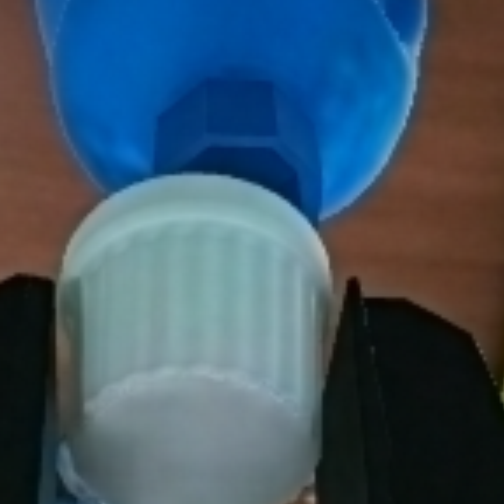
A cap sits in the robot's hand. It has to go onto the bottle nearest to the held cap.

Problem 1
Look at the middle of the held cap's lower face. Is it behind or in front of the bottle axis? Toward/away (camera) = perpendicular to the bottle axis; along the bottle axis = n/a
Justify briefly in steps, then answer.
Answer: Leading end at [195, 278], bottle at [236, 207]
Gap along the axis ≈ 18.3 mm
Pushed straight on, it lands at [197, 174]
Its miss has a component of 34.2 px toward the viewer
Scale that way ≈ 7.29 px/mm
Offset = 34.2 / 7.29 = 4.7 mm
Answer: in front
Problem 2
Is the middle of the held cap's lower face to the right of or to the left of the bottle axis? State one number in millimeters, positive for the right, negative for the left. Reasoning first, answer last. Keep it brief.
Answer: Leading end at [195, 278], bottle at [236, 207]
Gap along the axis ≈ 18.3 mm
Pushed straight on, it lands at [197, 174]
Its miss has a component of 38.6 px to the left
Scale that way ≈ 8.9 px/mm
Offset = 38.6 / 8.9 = 4.3 mm
Answer: -4.3
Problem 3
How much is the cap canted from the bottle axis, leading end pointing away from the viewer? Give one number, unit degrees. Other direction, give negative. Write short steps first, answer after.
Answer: If it were straight, the cap would be seen about 39° from end-on
It's seen about 39° from end-on
Its back end leans 39 - 39 = 0°
Answer: 0
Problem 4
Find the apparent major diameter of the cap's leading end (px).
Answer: 265 px
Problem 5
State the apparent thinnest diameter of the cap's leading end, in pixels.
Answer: 203 px
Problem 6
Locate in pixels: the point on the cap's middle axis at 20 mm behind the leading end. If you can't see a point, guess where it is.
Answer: [194, 428]
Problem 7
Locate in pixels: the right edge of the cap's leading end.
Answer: [328, 275]
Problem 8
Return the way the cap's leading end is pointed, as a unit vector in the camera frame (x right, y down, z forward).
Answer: [0.00, -0.45, 0.89]
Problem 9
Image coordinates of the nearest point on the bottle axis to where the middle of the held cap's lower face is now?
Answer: [240, 313]
